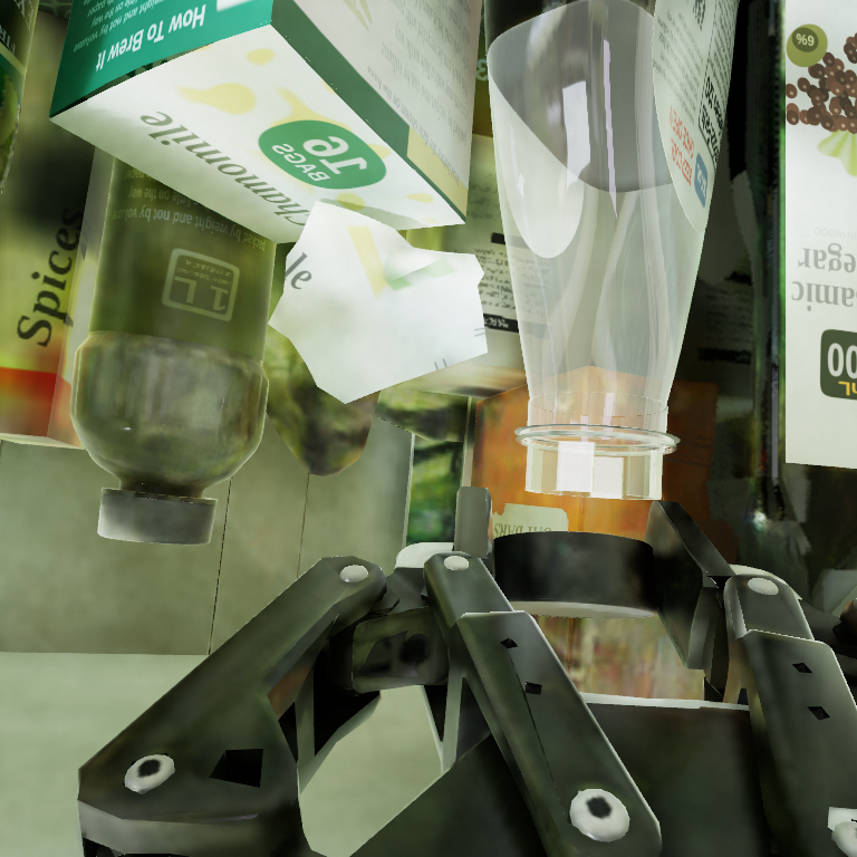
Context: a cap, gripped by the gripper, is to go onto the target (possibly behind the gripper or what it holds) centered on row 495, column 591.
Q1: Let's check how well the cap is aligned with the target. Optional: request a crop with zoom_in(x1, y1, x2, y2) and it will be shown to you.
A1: zoom_in(360, 390, 710, 740)
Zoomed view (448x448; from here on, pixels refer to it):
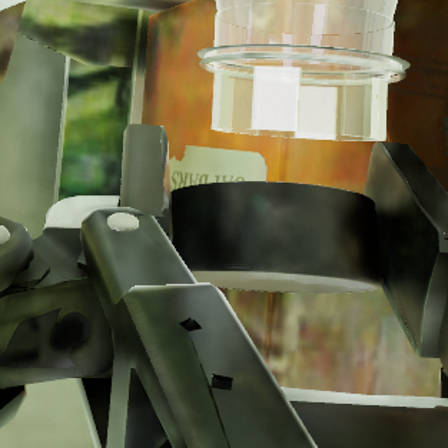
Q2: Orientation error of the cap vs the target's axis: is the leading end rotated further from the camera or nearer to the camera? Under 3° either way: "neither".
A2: further
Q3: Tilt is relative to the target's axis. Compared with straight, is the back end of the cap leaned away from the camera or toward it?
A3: Toward the camera
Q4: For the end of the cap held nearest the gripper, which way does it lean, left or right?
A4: right
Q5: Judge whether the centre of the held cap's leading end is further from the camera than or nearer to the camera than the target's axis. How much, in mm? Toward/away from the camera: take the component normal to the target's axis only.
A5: Unclear from this view: probably between 18.0 mm nearer and 7.0 mm further. I'd look again from closer, or from another side.
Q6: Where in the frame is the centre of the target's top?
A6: (296, 135)
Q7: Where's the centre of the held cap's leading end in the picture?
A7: (267, 199)
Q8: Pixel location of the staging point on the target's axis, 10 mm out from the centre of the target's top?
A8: (293, 186)
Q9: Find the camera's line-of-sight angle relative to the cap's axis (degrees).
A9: 80
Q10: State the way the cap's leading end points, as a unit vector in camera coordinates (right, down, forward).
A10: [0.05, -0.94, 0.33]
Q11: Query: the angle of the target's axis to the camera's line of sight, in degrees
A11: 87
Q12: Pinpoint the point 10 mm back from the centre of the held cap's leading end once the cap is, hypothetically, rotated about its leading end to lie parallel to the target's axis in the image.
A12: (264, 253)
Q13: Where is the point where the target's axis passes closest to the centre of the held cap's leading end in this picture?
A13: (292, 200)
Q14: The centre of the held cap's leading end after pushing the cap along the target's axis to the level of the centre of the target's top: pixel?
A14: (271, 131)
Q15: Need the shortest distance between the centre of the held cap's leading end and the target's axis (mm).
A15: 9.9
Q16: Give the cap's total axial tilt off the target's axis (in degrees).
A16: 12
